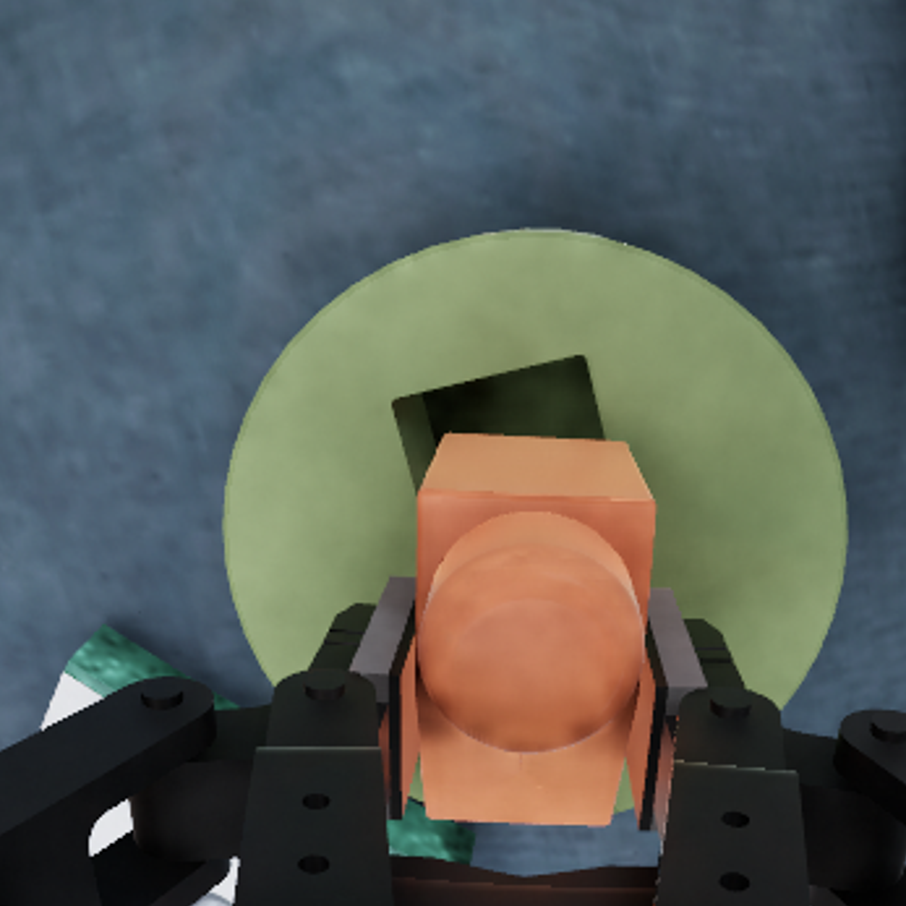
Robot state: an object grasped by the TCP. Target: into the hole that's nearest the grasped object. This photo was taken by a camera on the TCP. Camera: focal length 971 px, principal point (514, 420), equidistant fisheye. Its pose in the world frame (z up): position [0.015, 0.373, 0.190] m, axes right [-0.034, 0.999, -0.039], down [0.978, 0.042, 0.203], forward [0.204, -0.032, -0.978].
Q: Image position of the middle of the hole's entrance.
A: (533, 559)

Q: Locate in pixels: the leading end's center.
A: (528, 614)

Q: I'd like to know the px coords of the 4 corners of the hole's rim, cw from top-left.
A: (389, 400), (584, 352), (664, 700), (487, 737)

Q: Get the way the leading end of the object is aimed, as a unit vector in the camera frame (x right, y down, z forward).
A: [0.03, -0.19, 0.98]

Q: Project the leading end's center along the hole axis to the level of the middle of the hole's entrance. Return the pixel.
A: (529, 609)

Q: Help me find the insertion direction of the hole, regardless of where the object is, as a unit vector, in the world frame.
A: [0.00, 0.00, -1.00]

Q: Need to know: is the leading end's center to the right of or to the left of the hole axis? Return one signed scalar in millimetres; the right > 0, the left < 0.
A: 0

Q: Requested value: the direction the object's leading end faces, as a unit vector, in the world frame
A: [0.02, -0.01, -1.00]

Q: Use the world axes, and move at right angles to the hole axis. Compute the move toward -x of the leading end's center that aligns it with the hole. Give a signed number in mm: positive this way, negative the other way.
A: 10

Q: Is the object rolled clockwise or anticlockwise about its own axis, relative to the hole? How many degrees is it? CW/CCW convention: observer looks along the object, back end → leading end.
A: clockwise, 16°

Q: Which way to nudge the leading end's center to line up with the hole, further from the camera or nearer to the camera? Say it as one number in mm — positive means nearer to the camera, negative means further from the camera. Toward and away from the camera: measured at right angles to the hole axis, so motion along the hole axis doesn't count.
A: 10

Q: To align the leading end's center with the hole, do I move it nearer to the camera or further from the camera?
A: nearer
